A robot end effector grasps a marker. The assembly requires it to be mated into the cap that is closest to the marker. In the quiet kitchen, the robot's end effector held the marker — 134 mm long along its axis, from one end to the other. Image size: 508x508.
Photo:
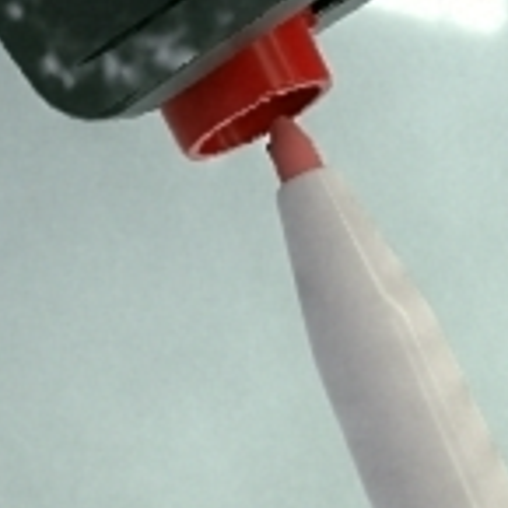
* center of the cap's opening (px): x=259, y=120
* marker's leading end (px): x=278, y=119
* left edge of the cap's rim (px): x=197, y=153
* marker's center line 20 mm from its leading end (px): x=405, y=412
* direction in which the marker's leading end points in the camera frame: [-0.39, -0.92, 0.06]
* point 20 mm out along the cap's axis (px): x=404, y=402
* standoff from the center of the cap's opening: 0.9 mm
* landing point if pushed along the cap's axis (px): x=272, y=106
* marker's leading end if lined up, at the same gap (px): x=265, y=133
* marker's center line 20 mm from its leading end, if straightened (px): x=424, y=404
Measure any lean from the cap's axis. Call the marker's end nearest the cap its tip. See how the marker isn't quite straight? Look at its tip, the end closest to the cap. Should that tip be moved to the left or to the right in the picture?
Left
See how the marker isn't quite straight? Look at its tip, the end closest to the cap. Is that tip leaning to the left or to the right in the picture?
Right
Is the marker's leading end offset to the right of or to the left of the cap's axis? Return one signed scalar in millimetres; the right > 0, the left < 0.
1.1
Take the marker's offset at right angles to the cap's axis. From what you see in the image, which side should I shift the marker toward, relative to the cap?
The left
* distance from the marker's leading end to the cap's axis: 2.2 mm
